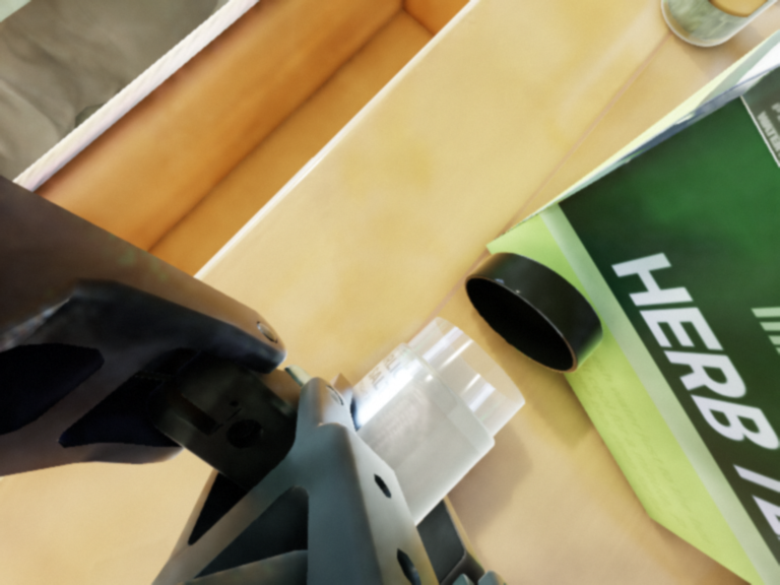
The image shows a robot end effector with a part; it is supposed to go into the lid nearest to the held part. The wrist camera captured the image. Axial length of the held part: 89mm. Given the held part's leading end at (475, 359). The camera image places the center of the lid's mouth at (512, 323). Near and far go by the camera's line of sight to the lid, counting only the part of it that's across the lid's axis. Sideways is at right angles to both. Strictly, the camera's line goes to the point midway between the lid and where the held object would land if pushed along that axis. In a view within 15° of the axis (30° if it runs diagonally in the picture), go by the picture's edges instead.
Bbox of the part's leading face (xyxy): [435, 316, 524, 404]
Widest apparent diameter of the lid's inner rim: 135 px
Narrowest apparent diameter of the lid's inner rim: 43 px
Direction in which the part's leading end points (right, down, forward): [0.74, -0.66, 0.12]
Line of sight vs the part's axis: 79.8°
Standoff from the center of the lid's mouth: 17.7 mm
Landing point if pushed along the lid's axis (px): (510, 324)
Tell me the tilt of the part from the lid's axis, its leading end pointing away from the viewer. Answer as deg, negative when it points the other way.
0.5
